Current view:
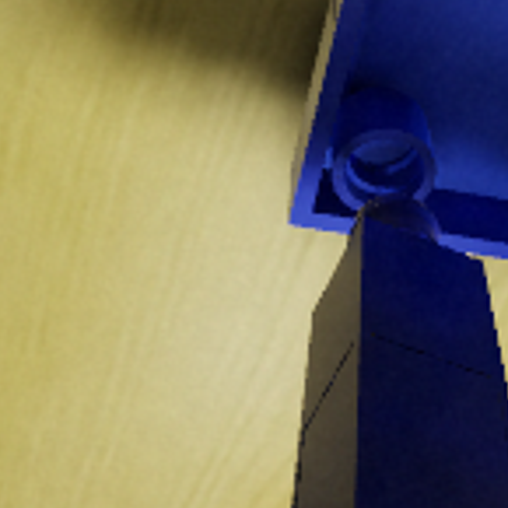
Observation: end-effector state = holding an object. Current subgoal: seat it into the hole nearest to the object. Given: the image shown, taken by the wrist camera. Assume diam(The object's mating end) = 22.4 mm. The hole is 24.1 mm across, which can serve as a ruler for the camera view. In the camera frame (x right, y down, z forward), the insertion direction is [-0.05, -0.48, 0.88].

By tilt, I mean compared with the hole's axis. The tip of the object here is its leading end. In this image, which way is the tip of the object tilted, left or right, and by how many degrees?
Right, 3 degrees

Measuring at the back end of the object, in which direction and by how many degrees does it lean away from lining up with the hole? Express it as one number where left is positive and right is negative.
+3°

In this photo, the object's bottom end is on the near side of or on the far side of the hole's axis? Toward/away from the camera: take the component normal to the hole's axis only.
near side

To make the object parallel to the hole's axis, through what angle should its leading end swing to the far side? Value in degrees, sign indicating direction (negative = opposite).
-4

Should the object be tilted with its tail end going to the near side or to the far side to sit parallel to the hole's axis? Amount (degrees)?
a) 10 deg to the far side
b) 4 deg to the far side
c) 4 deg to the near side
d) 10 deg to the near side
b
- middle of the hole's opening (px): [384, 173]
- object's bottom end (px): [393, 225]
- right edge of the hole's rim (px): [425, 168]
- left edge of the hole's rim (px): [343, 179]
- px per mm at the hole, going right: 3.3
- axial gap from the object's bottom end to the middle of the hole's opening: 35 mm
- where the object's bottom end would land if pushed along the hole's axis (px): [383, 151]
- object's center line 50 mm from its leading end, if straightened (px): [415, 380]
